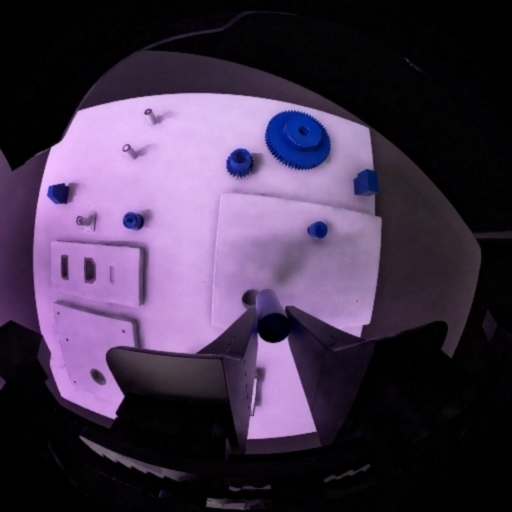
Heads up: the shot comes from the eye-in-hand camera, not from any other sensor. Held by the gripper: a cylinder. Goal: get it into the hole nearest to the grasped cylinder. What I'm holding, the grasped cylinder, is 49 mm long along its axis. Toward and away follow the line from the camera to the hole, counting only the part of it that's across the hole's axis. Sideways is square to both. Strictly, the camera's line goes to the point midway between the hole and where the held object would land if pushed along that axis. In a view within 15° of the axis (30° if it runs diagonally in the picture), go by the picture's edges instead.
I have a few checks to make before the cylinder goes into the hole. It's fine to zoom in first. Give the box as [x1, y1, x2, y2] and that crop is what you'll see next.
[220, 240, 320, 340]
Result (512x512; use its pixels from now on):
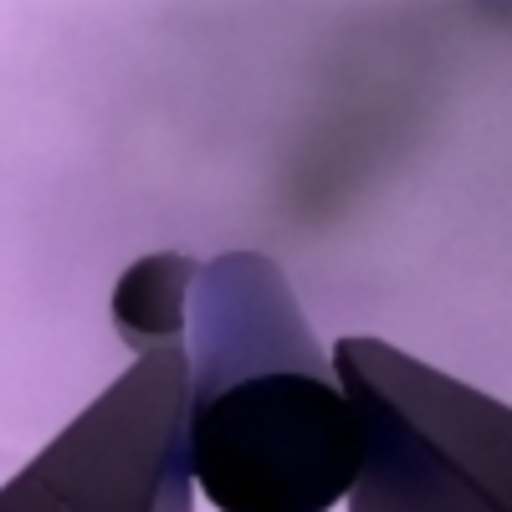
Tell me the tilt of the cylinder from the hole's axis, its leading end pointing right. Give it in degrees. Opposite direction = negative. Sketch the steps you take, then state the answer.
Leading end at (241, 306)
30 mm back along its center line: (259, 381)
If it were straight, that would be at (290, 375)
The difference has a component of 29.8 px left
At about 9.22 px/mm, that's 29.8 / 9.22 = 3.2 mm
Its back end leans asin(3.2 / 30) = 6° that way, so its leading end points right
Answer: +6
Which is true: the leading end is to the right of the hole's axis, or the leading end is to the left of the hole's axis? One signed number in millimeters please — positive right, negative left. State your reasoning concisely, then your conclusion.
Leading end at (241, 306), hole at (167, 306)
Gap along the axis ≈ 16.8 mm
Pushed straight in, it lands at (221, 278)
Its miss has a component of 60.4 px right
Scale that way ≈ 6.59 px/mm
Offset = 60.4 / 6.59 = 9.2 mm
Answer: +9.2
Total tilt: 7 deg
